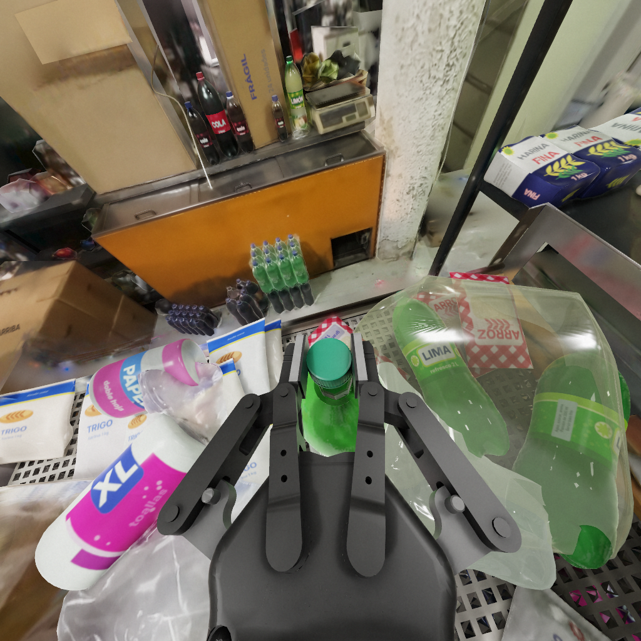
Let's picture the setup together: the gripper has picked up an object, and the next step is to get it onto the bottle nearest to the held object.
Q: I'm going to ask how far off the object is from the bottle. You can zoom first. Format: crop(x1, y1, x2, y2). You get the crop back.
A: crop(290, 330, 390, 430)
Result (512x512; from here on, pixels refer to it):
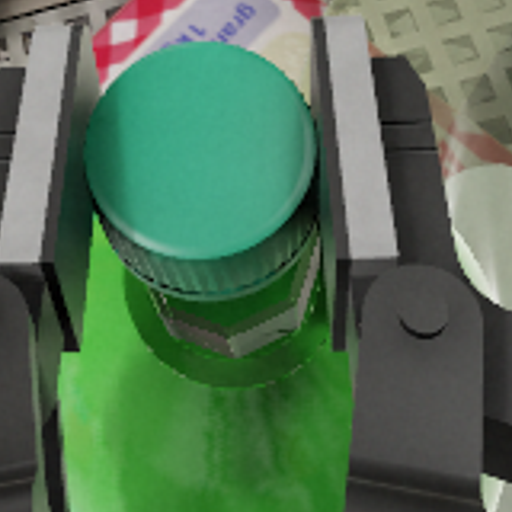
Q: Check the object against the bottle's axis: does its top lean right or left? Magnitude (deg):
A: 1° right
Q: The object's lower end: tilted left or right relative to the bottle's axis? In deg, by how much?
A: 1° left
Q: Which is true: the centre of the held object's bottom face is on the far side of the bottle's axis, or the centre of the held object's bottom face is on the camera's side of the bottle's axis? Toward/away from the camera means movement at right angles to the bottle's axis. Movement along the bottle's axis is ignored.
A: far side
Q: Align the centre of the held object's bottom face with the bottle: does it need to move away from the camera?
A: no
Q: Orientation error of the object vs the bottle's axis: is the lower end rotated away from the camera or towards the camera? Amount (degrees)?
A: 0°
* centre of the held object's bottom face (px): [209, 187]
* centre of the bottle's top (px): [224, 240]
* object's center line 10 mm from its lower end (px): [202, 160]
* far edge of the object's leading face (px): [181, 89]
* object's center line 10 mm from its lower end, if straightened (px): [201, 161]
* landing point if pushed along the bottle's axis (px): [210, 193]
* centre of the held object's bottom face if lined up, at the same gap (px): [222, 235]
